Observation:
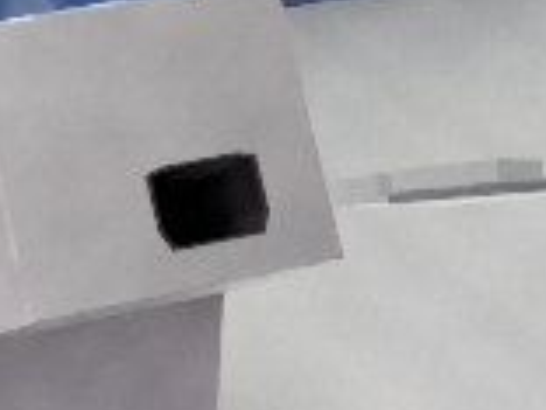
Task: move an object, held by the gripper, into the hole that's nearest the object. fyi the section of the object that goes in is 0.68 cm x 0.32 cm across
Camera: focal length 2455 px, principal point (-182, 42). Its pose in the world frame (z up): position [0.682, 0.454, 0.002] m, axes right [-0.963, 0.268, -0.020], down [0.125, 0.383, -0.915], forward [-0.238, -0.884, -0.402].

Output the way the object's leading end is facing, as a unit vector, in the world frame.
[0.02, -0.88, -0.48]
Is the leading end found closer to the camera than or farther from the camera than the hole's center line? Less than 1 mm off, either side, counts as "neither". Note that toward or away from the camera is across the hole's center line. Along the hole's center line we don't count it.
Farther
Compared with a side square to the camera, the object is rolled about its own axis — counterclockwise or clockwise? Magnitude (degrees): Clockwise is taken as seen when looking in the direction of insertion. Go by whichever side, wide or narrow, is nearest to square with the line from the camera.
Clockwise, 7°
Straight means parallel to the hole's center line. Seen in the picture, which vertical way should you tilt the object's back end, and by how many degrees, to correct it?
Up, 6°
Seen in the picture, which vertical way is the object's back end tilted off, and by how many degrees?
Down, 6°
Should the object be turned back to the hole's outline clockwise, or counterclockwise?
counterclockwise
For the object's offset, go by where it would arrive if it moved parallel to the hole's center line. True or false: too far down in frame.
True
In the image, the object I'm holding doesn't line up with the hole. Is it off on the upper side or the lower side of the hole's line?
lower
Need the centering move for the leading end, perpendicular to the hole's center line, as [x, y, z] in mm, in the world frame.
[4.0, -2.1, 3.1]
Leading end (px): (355, 193)
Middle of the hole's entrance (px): (209, 200)
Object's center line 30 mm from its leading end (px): (514, 177)
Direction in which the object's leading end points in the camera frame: [-0.25, 0.10, 0.96]
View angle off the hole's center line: 23°
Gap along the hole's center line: 27 mm
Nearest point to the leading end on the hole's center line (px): (311, 161)
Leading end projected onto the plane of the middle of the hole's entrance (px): (249, 229)
